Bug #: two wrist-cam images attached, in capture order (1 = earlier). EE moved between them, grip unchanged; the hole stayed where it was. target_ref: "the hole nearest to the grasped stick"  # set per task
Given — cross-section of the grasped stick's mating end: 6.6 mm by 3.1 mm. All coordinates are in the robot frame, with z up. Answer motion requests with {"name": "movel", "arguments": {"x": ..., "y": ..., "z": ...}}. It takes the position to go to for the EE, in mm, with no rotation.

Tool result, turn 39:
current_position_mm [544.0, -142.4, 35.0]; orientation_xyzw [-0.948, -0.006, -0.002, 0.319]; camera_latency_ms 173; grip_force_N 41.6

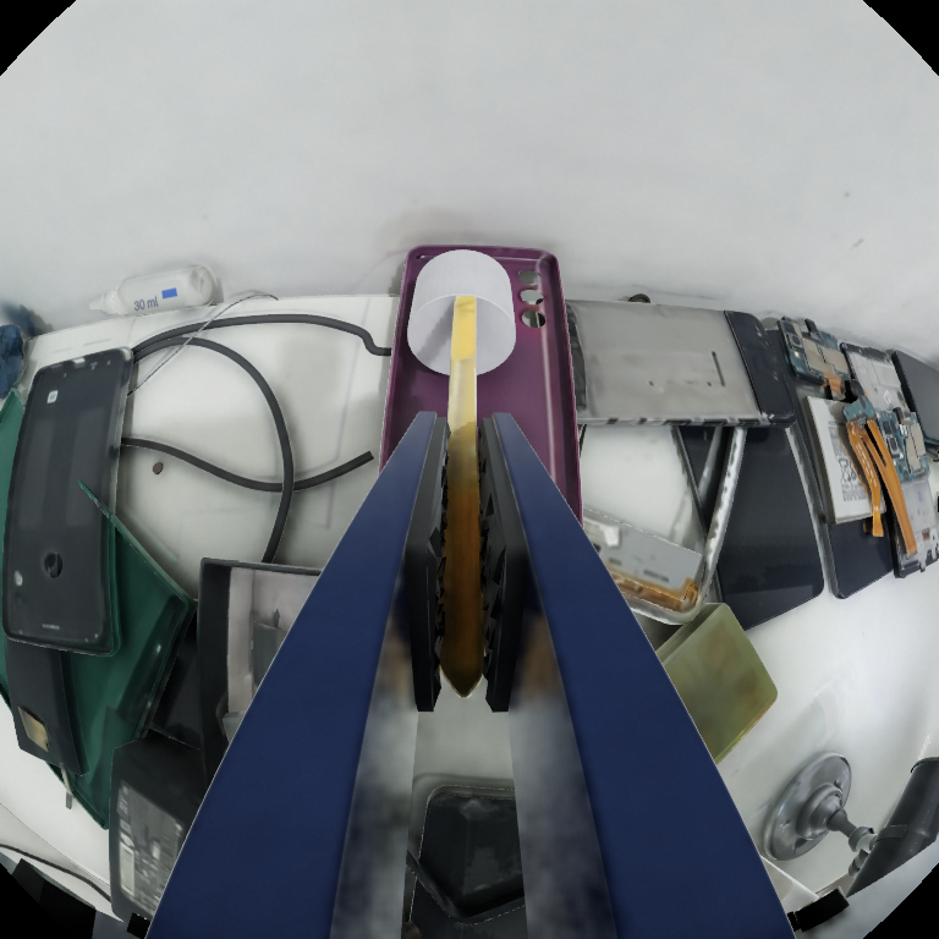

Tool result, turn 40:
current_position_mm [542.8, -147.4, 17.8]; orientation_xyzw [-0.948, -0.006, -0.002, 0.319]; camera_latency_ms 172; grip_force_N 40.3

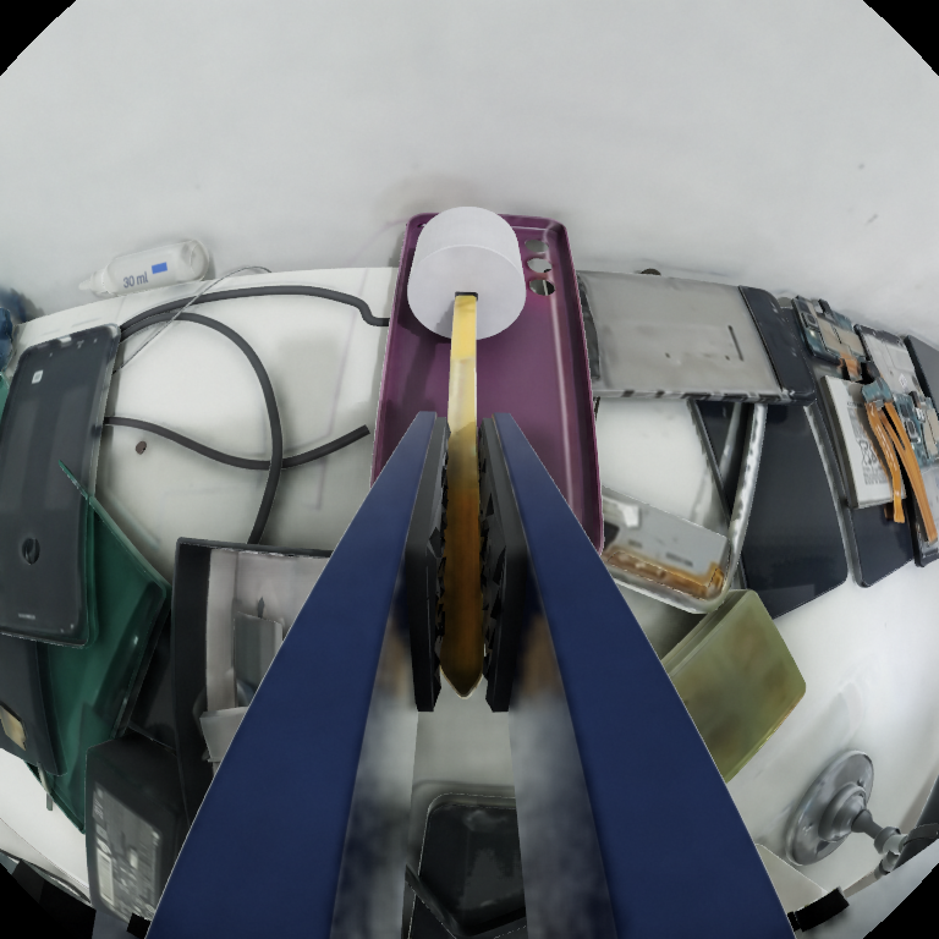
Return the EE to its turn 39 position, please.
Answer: {"name": "movel", "arguments": {"x": 544.0, "y": -142.4, "z": 35.0}}

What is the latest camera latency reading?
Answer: 172 ms
